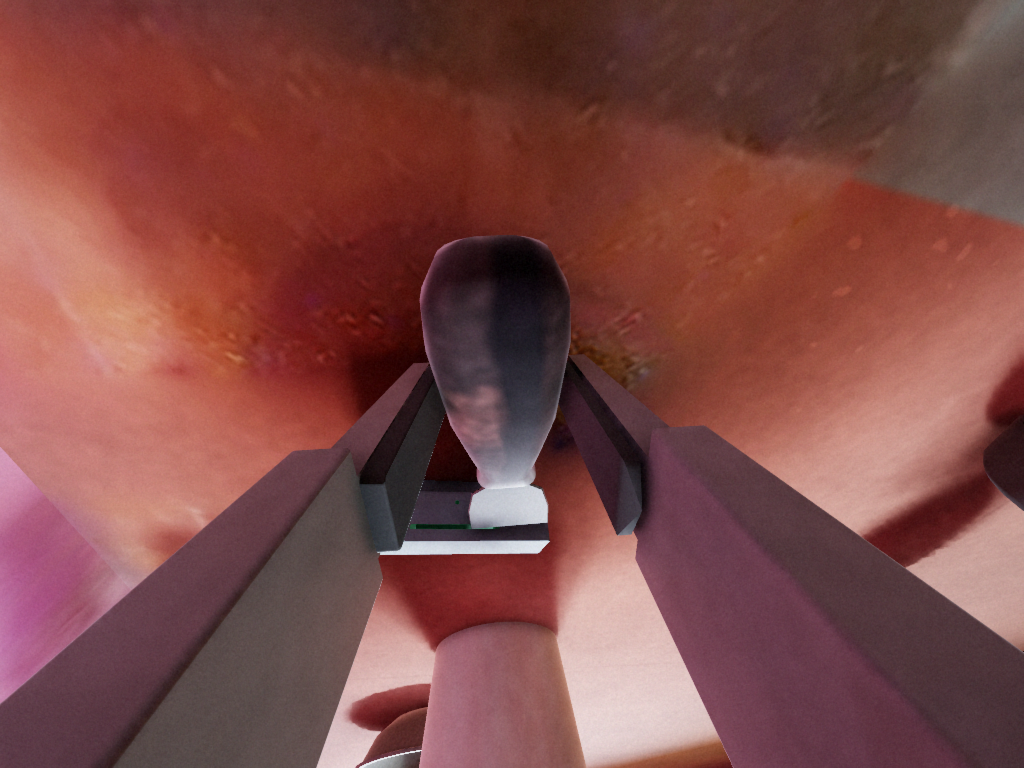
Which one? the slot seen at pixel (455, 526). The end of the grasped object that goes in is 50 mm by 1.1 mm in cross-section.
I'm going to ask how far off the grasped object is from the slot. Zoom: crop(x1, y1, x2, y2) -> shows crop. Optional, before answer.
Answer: crop(300, 260, 710, 670)
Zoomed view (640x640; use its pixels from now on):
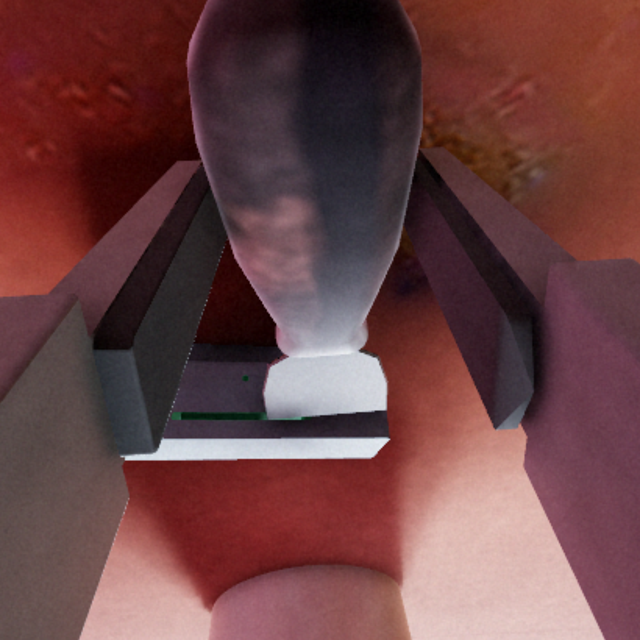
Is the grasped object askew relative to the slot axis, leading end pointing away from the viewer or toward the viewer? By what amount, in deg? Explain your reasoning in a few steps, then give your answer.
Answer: If it were straight, the grasped object would be seen about 20° from end-on
It's seen about 12° from end-on
Its back end leans 20 - 12 = 8° toward the viewer, so its leading end points away from the viewer
Final answer: Away, 8°
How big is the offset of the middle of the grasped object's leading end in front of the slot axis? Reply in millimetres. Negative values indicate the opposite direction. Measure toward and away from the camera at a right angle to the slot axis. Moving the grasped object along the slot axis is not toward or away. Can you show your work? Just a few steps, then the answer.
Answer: Leading end at (327, 413), slot at (243, 416)
Gap along the axis ≈ 7.2 mm
Pushed straight in, it lands at (324, 419)
Its miss has a component of 27.2 px away from the viewer
Scale that way ≈ 2.48 px/mm
Offset = 27.2 / 2.48 = 11.0 mm
Final answer: -11.0
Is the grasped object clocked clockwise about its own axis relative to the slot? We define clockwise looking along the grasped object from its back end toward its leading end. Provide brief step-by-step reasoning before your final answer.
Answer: Across its leading end, its midline runs from (266, 418) to (386, 408)
Matched to the slot, that would run from (266, 416) to (387, 410)
So it's rolled about 2° anticlockwise
Final answer: No
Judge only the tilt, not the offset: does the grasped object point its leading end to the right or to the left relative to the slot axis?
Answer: Right
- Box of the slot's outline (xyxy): [178, 412, 304, 419]
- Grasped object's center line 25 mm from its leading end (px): (326, 398)
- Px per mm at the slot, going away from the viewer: 2.6
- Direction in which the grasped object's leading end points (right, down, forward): [0.01, 0.59, 0.81]
